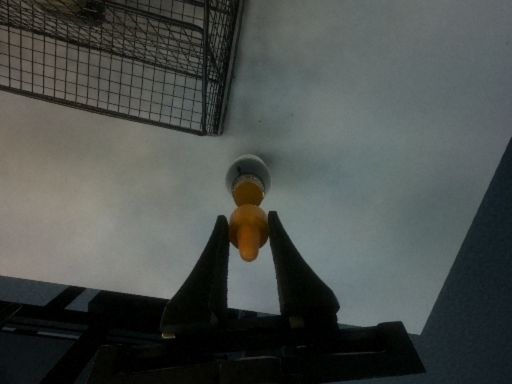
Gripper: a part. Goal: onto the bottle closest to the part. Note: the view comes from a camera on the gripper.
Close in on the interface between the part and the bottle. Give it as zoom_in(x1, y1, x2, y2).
zoom_in(210, 180, 320, 290)
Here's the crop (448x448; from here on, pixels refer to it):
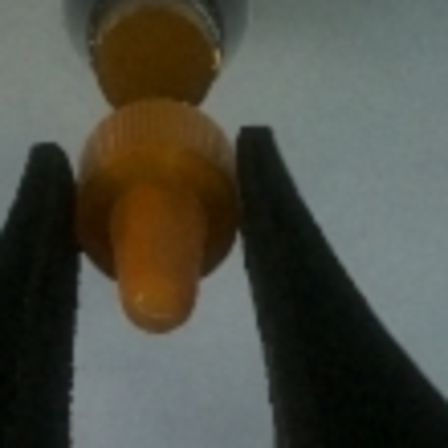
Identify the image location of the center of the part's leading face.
[157, 171]
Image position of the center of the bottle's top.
[155, 68]
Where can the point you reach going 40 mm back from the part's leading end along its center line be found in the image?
[158, 290]
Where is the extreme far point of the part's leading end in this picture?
[156, 240]
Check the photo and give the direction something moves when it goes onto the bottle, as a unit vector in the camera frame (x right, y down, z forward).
[-0.03, -0.24, 0.97]
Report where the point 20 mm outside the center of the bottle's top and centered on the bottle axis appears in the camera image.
[154, 95]
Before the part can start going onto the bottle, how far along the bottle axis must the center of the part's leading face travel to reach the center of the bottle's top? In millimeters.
Hard to tell when looking along the axis: probably 8 to 27 mm. A side view would help.
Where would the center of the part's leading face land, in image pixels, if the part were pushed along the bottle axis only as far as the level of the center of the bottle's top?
[157, 143]
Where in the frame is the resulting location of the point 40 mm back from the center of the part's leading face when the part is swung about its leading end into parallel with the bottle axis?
[156, 270]
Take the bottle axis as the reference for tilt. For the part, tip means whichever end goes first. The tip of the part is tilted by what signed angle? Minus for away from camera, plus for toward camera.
+5°
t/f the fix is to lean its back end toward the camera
true
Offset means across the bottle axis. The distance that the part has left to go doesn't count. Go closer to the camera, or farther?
Closer.
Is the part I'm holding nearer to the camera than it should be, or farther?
It's farther than it should be.
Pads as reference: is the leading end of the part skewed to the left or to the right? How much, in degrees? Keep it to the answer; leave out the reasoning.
0 degrees
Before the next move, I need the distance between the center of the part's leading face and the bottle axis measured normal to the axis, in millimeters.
17.0 mm
